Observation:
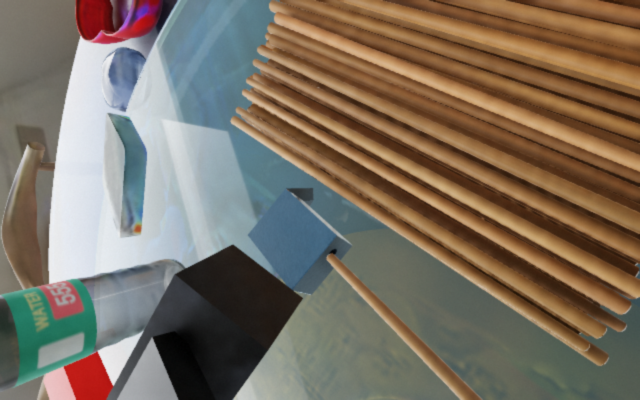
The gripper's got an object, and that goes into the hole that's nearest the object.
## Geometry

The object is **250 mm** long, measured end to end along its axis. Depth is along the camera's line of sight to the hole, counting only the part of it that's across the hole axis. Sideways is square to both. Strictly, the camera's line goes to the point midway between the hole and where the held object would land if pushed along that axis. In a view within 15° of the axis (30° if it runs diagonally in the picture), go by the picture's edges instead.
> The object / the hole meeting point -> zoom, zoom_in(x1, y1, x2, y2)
zoom_in(290, 220, 390, 320)
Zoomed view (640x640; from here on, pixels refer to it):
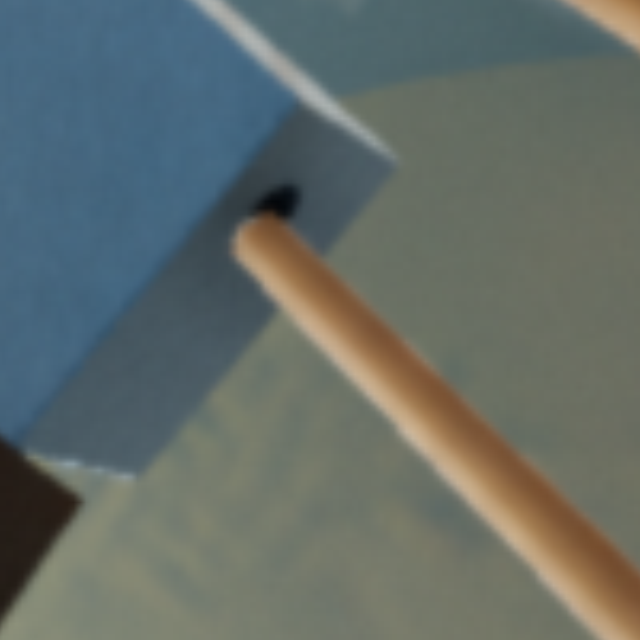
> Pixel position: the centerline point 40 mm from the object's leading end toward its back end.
x=581, y=564
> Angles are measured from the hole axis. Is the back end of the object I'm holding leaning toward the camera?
No.
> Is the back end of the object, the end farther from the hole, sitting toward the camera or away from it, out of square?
Away from it
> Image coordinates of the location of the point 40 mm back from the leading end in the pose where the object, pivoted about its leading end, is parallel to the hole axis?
x=572, y=554
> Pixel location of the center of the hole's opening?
x=272, y=212
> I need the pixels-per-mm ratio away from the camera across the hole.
5.2
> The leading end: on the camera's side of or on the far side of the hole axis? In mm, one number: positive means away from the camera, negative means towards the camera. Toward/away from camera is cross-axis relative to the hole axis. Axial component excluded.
-4
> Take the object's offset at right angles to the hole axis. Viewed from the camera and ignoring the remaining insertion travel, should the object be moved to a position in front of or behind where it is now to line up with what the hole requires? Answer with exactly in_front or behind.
behind
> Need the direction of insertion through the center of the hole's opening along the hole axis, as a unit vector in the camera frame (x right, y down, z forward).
[-0.61, -0.51, 0.60]
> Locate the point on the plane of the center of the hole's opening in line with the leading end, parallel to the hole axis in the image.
x=236, y=216
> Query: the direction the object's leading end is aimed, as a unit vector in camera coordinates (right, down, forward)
[-0.64, -0.57, 0.51]
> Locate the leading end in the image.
x=249, y=229
